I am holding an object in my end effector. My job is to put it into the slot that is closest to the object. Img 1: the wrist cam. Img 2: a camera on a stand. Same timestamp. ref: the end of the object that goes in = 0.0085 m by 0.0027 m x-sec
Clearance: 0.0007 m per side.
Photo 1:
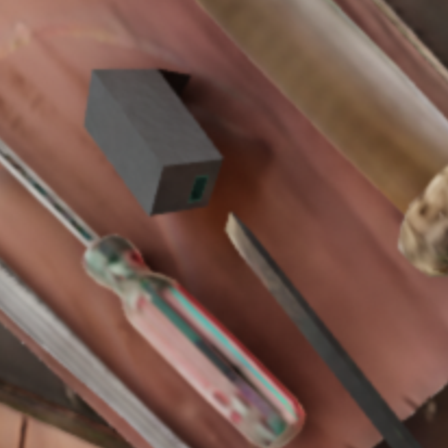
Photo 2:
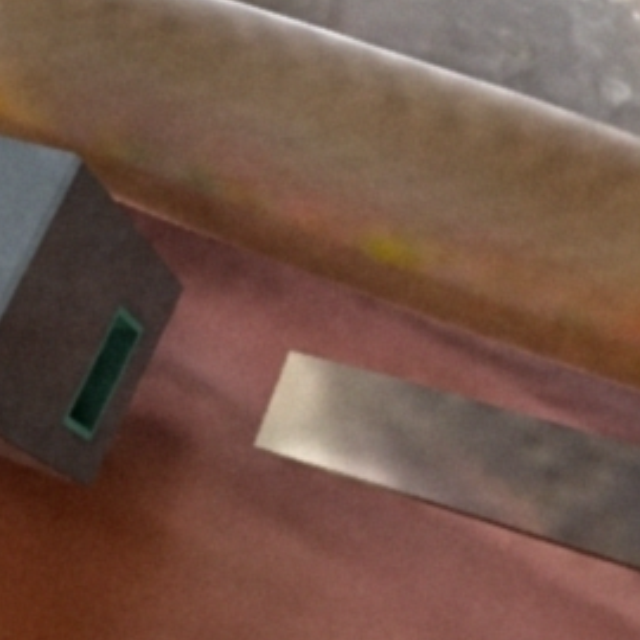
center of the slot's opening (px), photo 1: (198, 188)
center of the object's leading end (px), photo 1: (228, 220)
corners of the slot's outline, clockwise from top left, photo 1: (196, 178), (207, 176), (200, 199), (189, 200)
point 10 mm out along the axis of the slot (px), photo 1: (216, 212)
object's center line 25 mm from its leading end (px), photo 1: (276, 281)
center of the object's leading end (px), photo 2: (272, 398)
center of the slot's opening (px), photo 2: (104, 373)
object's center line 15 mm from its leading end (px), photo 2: (443, 450)
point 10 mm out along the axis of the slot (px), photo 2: (202, 405)
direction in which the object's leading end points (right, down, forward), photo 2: [-0.92, -0.29, 0.28]
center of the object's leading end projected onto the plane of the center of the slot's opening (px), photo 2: (117, 350)
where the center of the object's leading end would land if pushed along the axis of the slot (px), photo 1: (200, 183)
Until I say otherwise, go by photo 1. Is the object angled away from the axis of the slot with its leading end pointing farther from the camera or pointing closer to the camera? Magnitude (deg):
0°
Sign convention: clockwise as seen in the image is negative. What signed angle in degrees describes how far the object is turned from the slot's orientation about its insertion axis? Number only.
4
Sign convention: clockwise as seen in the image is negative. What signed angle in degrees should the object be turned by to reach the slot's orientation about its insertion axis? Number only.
-4
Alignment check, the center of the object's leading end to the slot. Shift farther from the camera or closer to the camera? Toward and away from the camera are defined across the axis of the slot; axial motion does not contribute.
farther
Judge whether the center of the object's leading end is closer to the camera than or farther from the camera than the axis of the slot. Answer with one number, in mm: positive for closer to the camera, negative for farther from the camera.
1.8
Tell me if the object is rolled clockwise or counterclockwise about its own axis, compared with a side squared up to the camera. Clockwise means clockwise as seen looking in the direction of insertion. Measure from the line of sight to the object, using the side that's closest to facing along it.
clockwise
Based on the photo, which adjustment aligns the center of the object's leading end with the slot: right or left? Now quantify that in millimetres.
1.7 mm left
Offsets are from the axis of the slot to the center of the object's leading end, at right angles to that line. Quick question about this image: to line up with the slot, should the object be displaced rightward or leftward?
It should be displaced leftward.
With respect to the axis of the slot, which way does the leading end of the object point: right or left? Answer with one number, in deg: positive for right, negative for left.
-2
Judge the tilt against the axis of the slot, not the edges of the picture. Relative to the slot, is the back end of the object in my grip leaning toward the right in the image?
Yes
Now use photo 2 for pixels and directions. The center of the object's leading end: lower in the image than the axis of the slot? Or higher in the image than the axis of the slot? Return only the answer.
higher
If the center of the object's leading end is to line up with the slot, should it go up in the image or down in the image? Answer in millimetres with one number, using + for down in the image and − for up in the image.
2.3
